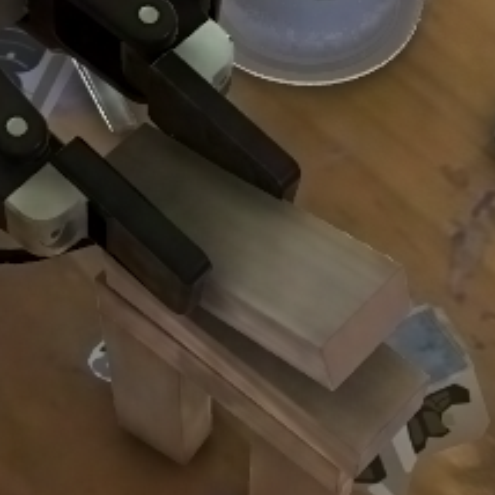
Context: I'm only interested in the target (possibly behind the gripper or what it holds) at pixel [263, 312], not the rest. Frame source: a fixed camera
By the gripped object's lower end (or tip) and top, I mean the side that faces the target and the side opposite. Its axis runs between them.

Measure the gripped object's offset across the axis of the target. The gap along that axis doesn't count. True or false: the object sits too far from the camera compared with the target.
True
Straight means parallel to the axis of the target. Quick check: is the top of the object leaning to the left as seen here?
Yes.
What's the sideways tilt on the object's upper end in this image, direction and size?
Left, 14°
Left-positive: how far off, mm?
5.3 mm
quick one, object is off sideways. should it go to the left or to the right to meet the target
to the right
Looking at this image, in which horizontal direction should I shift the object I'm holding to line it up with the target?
To the right.
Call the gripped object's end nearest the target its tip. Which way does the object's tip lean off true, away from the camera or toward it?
Toward
